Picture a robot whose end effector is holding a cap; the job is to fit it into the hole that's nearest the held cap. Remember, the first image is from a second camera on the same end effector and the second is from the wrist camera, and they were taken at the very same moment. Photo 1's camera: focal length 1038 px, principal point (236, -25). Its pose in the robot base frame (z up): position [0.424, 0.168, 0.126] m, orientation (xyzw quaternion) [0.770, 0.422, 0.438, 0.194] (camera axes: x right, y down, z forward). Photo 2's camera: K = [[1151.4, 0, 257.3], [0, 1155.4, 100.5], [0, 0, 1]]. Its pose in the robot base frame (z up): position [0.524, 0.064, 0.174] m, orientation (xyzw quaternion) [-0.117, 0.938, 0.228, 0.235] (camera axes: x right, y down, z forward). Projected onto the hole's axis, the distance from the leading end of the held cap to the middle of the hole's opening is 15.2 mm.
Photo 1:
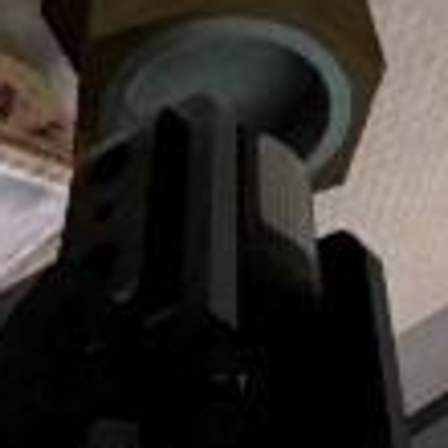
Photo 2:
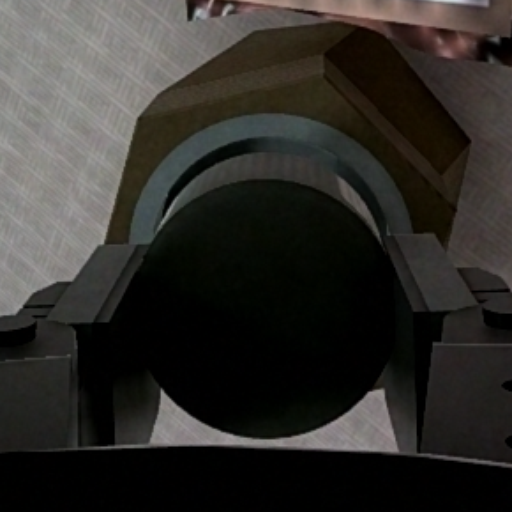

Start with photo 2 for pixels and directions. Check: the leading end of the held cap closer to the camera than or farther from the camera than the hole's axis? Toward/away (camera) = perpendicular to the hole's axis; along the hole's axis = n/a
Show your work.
Photo 2: leading end at (268, 264), hole at (270, 254)
Photo 1: leading end at (213, 191), hole at (226, 116)
Let g be the gap along the axis, d the offset away from photo 2's camera, and s the offset to the right in photo 2
s ≈ -0.1 mm
In photo 2 it looks 1.3 mm out along the axis: 0.3 g + 0.95 d = 1.3
In photo 1 it looks 11.4 mm out along the axis: 0.68 g - 0.29 d - 0.67 s = 11.4
Solving: g = 15.2 mm, d = -3.4 mm
So: closer

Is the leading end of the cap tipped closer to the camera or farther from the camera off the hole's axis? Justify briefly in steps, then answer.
Leading end at (268, 264)
20 mm back along its center line: (265, 305)
If it were straight, that would be at (261, 317)
The difference has a component of 11.7 px closer to the camera
At about 8.18 px/mm, that's 11.7 / 8.18 = 1.4 mm
Its back end leans asin(1.4 / 20) = 4° that way, so its leading end points farther from the camera
So: farther
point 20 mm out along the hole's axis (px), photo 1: (234, 206)
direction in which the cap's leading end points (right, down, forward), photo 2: [0.03, -0.10, 0.99]
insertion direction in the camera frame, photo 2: [0.05, -0.17, 0.98]
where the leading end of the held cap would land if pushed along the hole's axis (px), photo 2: (272, 232)
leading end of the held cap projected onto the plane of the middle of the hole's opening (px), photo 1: (209, 124)

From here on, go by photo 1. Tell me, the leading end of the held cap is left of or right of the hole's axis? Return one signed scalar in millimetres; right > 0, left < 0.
-3.0

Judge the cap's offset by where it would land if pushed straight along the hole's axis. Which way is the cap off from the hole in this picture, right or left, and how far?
Left, 3.0 mm
